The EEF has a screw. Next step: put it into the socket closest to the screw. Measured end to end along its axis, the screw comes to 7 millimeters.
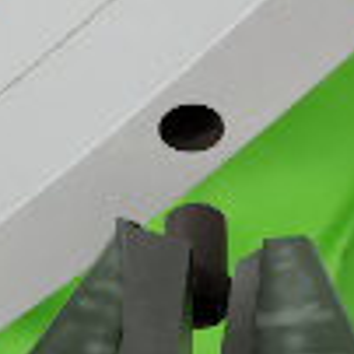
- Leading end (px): (194, 224)
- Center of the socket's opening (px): (191, 128)
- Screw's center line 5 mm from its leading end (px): (196, 283)
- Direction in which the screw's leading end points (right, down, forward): [-0.01, -0.70, 0.71]
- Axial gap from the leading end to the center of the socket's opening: 8 mm
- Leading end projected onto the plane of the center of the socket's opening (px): (191, 134)

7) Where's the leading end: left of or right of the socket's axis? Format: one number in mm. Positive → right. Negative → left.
0

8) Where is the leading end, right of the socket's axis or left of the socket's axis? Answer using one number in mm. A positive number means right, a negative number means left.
0

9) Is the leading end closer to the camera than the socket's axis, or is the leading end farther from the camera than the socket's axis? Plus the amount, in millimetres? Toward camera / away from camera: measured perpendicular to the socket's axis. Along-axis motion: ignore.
1 mm farther

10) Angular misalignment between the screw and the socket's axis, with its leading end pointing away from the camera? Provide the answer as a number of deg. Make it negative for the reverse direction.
-2.8
